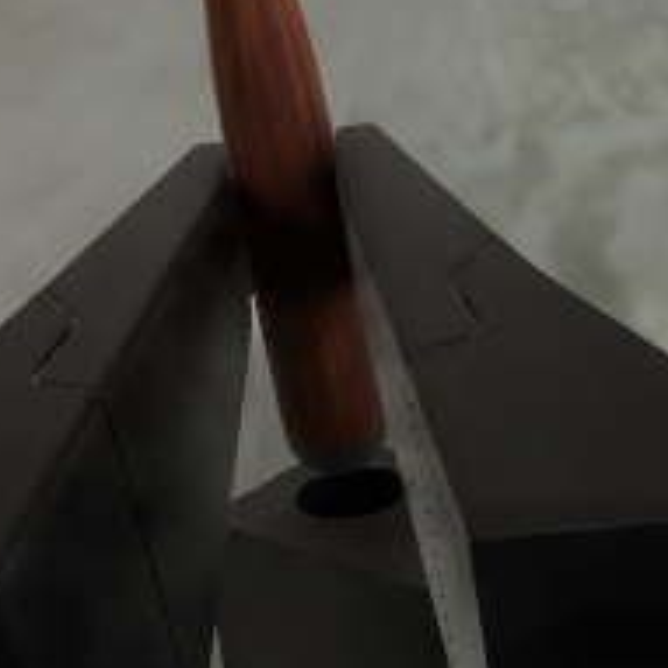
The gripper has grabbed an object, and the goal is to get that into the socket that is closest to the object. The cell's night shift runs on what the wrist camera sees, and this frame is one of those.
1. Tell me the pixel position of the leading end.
[339, 437]

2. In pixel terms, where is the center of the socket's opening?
[351, 492]

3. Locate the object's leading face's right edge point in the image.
[388, 428]

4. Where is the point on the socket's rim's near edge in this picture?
[355, 517]

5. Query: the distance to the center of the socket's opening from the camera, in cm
17.9 cm

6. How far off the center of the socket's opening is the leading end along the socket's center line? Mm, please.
5.6 mm

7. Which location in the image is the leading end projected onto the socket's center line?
[343, 442]

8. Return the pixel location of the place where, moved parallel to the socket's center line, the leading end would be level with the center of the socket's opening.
[347, 486]

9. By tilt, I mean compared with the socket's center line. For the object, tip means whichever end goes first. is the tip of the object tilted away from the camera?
yes

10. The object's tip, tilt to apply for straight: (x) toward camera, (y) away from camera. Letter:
x

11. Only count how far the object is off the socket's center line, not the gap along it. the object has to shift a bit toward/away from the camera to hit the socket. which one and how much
toward, 1.5 mm
